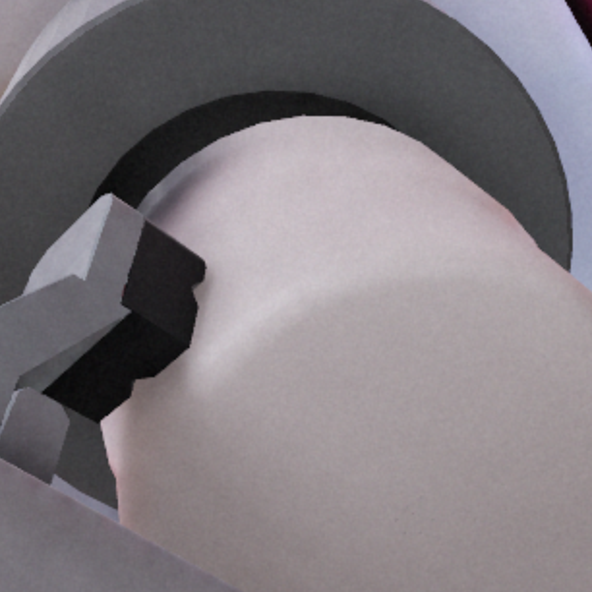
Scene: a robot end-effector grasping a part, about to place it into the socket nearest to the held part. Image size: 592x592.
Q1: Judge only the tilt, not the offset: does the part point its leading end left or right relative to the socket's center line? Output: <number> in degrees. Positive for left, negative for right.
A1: 6
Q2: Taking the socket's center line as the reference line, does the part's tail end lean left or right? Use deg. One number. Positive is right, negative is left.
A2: 6
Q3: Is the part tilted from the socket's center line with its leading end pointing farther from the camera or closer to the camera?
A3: farther
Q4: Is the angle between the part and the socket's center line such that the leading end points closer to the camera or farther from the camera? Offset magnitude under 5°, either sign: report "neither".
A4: neither
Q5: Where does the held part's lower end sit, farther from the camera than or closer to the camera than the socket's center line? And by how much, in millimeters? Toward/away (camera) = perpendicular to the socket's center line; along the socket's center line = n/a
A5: closer, 1.3 mm
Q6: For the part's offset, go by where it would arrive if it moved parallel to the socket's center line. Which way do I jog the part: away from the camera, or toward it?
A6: away
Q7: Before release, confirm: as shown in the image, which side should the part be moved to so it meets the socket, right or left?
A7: Left
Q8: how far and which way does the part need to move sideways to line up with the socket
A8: 4.4 mm left
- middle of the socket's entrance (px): (274, 281)
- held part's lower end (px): (308, 319)
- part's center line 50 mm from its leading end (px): (399, 490)
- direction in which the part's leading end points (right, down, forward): [-0.24, -0.28, 0.93]
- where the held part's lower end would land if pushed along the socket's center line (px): (295, 269)
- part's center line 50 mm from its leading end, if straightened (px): (361, 513)
